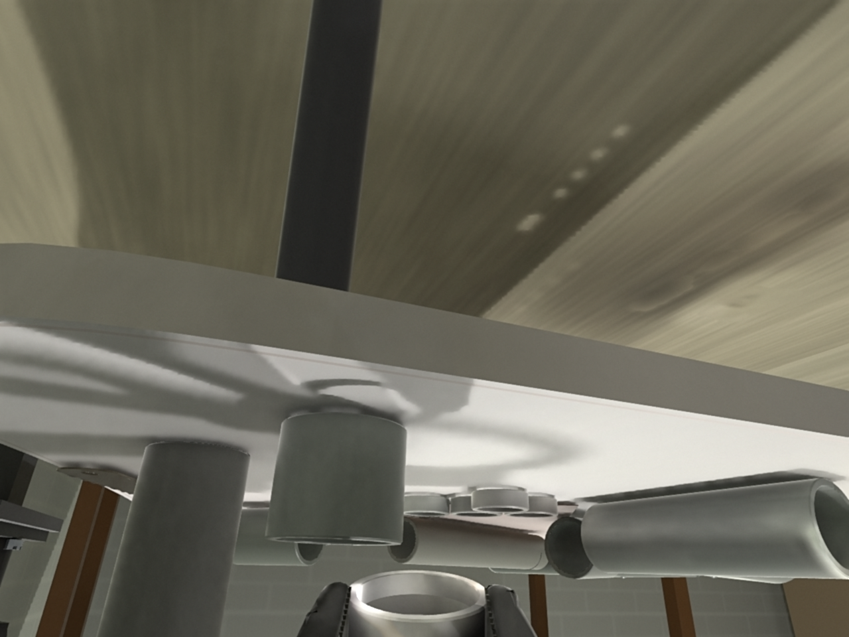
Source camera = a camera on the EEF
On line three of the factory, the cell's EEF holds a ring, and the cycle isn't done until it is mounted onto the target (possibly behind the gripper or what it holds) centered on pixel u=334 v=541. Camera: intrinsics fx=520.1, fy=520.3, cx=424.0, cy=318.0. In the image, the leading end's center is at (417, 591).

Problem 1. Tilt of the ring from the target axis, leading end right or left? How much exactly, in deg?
1° left
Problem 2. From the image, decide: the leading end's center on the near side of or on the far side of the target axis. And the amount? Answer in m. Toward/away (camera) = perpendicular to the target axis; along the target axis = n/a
Hard to tell from this view: probably between 0.009 m to the near side and 0.001 m to the far side. A closer look or another angle would help.
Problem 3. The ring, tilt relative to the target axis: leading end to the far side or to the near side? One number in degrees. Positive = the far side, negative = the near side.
-16
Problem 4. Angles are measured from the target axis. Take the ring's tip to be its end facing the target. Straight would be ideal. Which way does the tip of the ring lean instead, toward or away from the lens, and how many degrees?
Toward the lens, 16°
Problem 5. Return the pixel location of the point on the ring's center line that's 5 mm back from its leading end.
(417, 621)
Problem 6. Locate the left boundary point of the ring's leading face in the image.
(344, 591)
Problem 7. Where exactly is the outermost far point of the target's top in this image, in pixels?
(338, 544)
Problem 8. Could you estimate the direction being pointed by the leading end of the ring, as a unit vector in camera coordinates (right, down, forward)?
[0.03, -0.98, 0.18]
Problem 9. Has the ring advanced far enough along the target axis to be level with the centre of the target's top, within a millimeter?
no
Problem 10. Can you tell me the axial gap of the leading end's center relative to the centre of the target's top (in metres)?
0.008
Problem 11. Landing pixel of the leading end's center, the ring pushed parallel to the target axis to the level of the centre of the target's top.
(419, 543)
